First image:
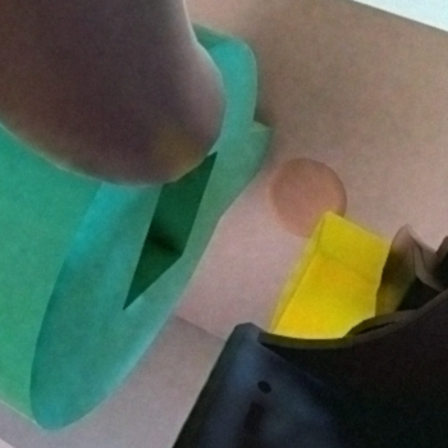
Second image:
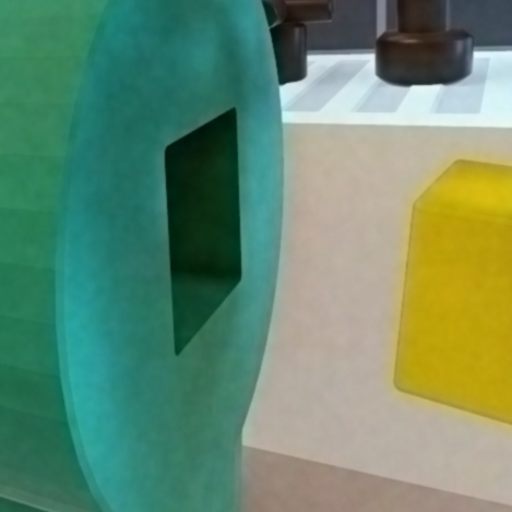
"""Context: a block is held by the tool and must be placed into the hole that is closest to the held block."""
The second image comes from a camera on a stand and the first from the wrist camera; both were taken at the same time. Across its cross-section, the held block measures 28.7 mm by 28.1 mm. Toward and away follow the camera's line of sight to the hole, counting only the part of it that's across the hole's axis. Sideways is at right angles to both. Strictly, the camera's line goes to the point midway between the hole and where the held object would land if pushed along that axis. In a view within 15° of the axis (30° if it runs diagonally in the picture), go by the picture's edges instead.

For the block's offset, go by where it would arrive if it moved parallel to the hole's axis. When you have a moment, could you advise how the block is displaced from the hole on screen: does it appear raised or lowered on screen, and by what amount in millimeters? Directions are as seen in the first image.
Raised, 1.9 mm

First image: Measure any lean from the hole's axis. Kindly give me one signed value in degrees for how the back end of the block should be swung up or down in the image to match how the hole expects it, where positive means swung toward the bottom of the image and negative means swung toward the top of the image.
-3°

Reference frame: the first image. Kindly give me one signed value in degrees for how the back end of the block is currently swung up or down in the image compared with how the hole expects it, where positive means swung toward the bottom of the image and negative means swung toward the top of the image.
+3°

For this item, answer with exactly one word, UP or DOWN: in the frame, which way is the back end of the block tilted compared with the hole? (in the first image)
DOWN

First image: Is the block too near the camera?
No

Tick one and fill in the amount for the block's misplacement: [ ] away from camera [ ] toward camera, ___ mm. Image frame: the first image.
Away from camera, 3.4 mm

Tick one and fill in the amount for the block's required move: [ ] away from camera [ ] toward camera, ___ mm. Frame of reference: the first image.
Toward camera, 3.4 mm

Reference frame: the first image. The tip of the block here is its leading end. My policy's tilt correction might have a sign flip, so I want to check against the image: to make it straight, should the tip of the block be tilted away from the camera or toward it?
The tip should be tilted away from the camera.

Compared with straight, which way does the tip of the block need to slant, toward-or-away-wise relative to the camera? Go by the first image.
Away from the camera
